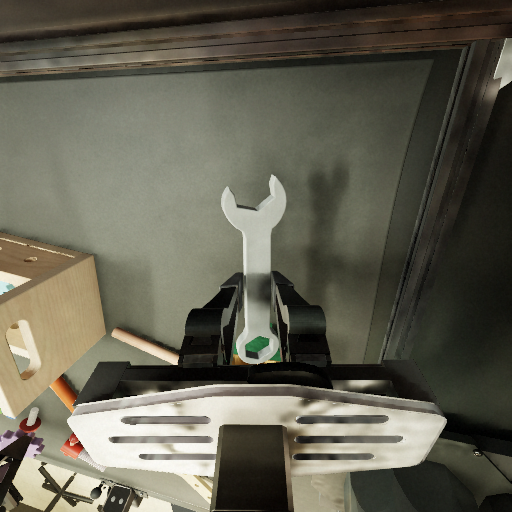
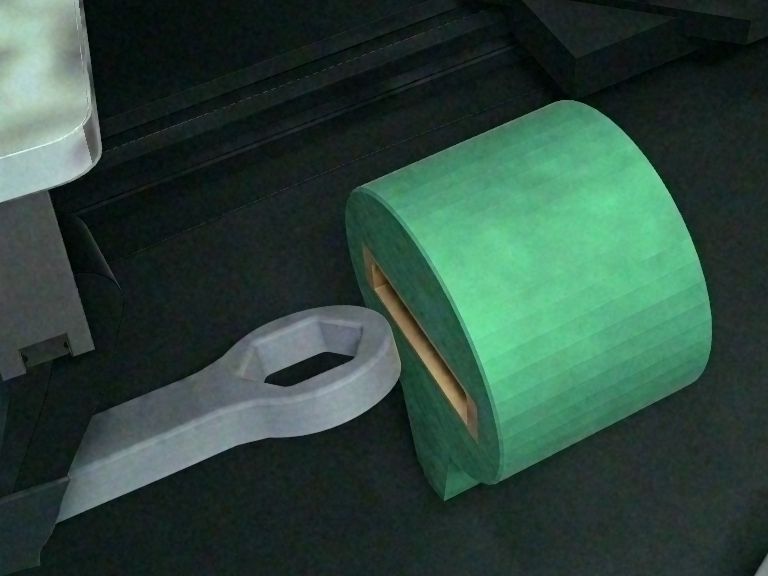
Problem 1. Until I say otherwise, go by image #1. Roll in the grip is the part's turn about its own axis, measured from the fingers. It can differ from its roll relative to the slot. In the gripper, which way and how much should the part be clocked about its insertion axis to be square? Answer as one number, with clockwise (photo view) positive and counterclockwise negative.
15°
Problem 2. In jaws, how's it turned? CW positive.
-15°
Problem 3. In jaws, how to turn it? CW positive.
+15°
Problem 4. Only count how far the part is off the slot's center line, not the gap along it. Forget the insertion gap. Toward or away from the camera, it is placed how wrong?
Too much toward the camera
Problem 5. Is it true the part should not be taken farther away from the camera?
No
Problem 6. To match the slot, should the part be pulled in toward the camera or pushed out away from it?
Pushed out
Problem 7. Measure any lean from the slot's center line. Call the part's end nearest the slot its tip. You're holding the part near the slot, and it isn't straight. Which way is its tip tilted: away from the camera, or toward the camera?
away
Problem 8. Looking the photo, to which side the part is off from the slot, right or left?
Right
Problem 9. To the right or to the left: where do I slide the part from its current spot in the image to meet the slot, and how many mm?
To the left, 4.7 mm
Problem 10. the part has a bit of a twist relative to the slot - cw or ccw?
ccw
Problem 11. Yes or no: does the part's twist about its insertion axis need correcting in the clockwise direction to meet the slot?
Yes
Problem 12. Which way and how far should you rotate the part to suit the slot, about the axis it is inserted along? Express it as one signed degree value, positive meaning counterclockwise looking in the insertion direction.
-28°
